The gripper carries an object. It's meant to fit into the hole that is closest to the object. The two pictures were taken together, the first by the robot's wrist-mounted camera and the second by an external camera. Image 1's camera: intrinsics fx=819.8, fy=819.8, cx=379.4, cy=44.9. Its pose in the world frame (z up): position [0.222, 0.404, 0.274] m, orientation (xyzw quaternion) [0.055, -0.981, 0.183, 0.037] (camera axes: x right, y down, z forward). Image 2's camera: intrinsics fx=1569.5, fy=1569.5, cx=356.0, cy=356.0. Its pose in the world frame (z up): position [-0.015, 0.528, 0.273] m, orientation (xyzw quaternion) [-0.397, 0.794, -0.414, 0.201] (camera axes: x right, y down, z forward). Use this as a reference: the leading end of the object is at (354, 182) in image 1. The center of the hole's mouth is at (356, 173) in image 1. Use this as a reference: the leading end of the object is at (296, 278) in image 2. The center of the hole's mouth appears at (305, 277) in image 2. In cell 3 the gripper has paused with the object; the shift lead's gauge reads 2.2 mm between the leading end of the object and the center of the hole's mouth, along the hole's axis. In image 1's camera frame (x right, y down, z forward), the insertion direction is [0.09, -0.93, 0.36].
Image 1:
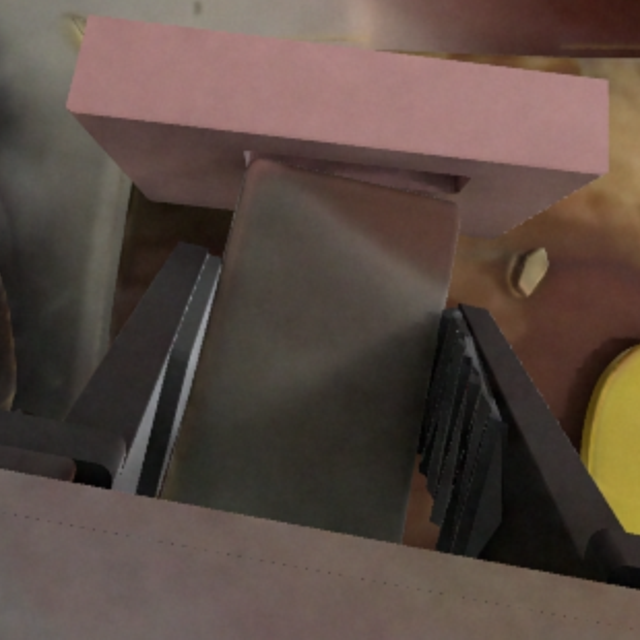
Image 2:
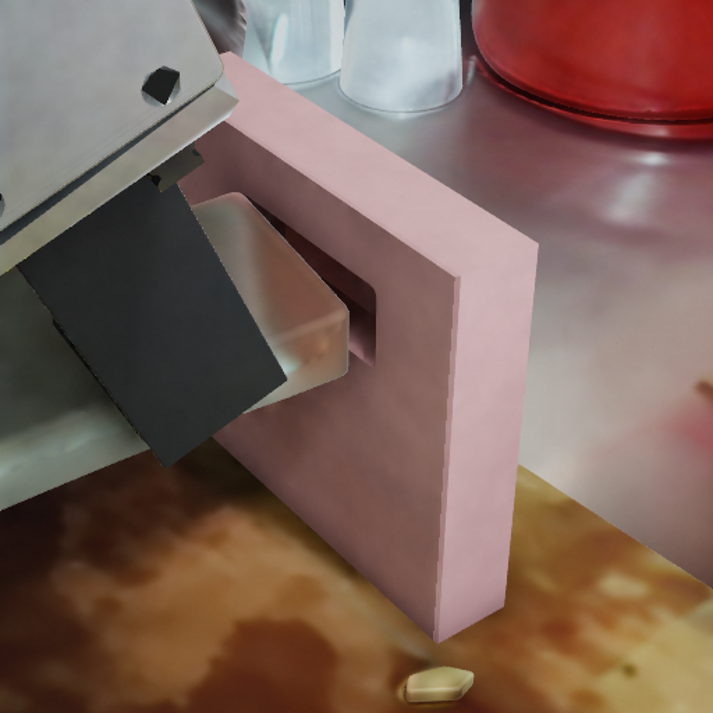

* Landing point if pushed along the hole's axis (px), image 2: (304, 275)
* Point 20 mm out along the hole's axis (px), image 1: (346, 266)
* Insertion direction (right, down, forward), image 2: [0.80, -0.34, 0.50]
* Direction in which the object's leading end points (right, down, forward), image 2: [0.85, -0.34, 0.39]
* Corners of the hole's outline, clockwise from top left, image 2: (239, 190), (377, 290), (375, 370), (242, 266)

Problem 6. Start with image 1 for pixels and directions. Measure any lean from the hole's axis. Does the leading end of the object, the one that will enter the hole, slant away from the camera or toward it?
toward

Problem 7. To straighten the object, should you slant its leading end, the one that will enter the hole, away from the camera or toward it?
away
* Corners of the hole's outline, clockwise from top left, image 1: (243, 150), (474, 177), (456, 194), (247, 170)
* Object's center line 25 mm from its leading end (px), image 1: (329, 299)

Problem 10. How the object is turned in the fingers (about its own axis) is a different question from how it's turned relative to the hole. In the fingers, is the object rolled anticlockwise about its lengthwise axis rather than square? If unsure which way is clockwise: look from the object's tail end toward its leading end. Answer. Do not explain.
No

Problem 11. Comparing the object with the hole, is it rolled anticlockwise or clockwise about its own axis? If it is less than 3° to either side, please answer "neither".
Clockwise

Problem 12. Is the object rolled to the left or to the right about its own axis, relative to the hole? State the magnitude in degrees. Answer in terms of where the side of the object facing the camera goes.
7° right
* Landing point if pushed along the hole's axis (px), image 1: (355, 172)

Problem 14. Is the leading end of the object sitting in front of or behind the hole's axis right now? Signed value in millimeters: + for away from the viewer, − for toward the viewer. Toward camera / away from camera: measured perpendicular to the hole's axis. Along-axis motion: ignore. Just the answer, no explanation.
-0.5
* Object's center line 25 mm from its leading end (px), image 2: (190, 317)
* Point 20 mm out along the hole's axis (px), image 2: (226, 308)

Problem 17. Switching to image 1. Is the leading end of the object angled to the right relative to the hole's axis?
Yes

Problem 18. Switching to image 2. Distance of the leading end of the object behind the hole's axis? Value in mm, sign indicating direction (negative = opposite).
-0.1
